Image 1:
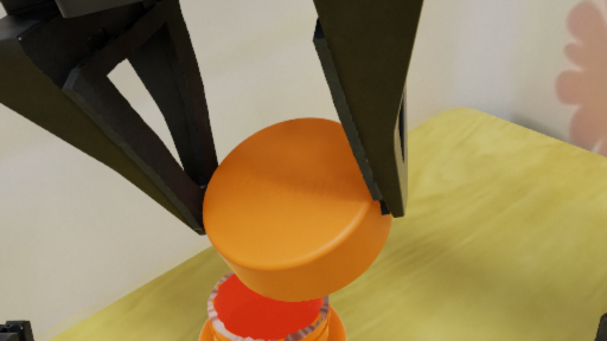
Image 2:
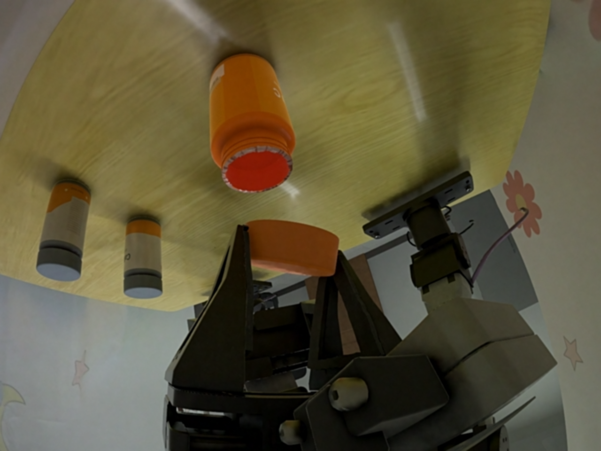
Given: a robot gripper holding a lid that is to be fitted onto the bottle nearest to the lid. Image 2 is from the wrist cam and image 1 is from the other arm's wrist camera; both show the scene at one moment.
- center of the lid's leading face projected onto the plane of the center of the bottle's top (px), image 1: [310, 311]
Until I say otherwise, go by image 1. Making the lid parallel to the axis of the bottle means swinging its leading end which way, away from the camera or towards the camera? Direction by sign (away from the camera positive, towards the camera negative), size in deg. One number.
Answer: -17
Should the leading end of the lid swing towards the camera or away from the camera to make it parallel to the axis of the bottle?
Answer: towards
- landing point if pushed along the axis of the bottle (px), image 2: [279, 179]
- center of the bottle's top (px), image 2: [258, 172]
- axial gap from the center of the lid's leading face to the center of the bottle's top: 36.3 mm
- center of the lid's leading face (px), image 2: [291, 234]
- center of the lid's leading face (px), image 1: [307, 222]
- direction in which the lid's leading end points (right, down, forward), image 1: [0.32, 0.59, 0.74]
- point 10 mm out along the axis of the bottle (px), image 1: [267, 275]
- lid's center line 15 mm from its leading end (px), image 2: [287, 262]
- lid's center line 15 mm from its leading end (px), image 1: [289, 193]
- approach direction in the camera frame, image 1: [0.04, 0.84, 0.55]
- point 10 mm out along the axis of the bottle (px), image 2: [260, 186]
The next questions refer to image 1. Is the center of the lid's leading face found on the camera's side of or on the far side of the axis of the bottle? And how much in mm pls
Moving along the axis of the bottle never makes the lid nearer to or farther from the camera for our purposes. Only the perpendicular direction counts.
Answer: camera's side, 7.4 mm
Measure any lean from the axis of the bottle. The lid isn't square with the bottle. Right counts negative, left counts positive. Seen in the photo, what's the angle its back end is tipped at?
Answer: 18°
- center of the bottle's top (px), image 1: [269, 298]
